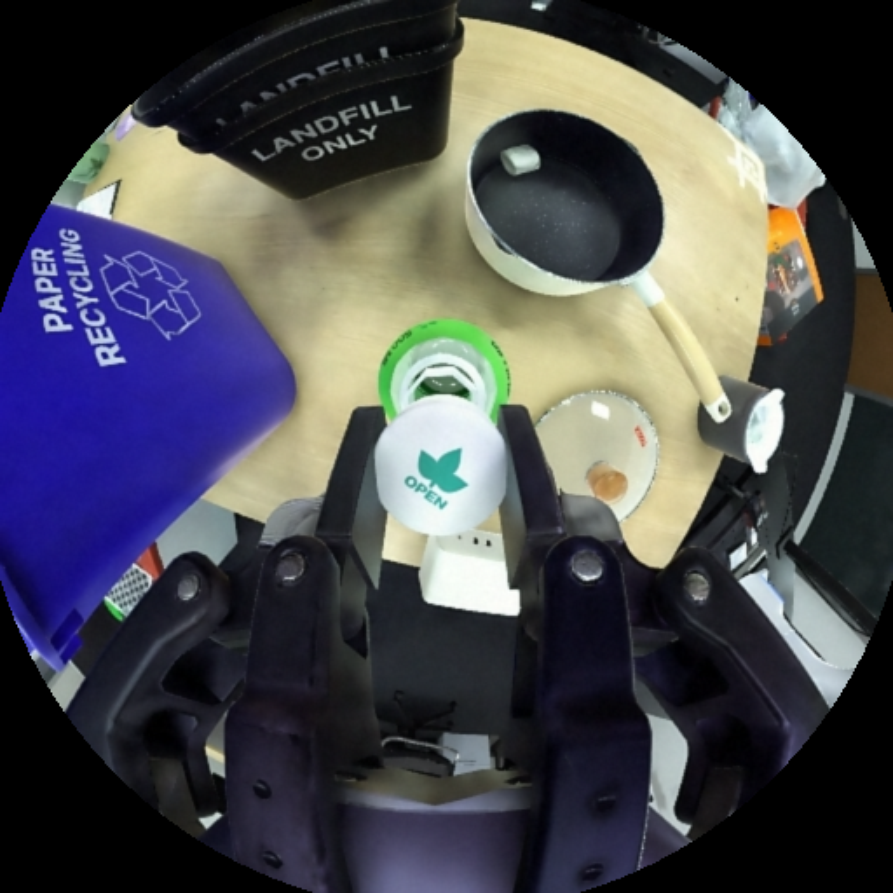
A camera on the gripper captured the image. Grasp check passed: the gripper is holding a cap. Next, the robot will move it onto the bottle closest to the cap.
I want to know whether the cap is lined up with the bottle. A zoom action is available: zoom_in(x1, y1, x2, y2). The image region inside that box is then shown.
zoom_in(340, 350, 590, 600)
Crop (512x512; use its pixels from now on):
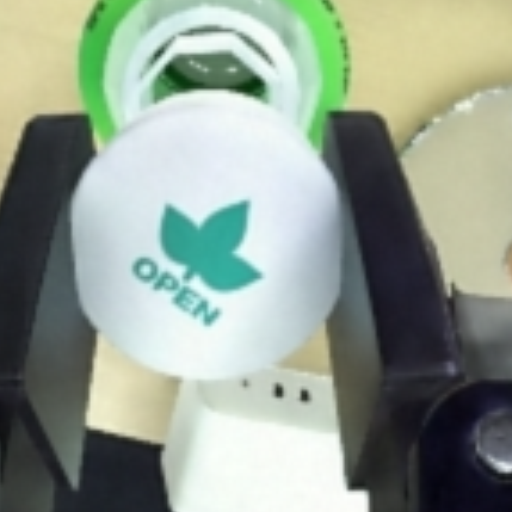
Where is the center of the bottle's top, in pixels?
[207, 118]
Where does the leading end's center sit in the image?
[210, 204]
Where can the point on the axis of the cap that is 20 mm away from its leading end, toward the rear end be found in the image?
[205, 249]
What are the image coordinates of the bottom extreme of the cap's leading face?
[210, 311]
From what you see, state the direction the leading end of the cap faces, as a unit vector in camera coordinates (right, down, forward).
[0.01, -0.21, 0.98]
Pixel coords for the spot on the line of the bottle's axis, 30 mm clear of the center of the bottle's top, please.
[199, 174]
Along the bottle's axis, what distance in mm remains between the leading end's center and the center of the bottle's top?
Can't tell exactly when looking along the axis: probably 13 to 24 mm. A side view would help.
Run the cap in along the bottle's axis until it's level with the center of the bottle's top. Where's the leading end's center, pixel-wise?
[213, 166]
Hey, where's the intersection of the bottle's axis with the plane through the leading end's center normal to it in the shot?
[203, 147]
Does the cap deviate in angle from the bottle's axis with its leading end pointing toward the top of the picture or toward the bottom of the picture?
Down
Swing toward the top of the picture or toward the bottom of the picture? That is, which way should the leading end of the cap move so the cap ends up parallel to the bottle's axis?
Up
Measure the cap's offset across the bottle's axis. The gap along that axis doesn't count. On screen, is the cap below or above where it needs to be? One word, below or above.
below
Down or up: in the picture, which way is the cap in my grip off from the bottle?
down
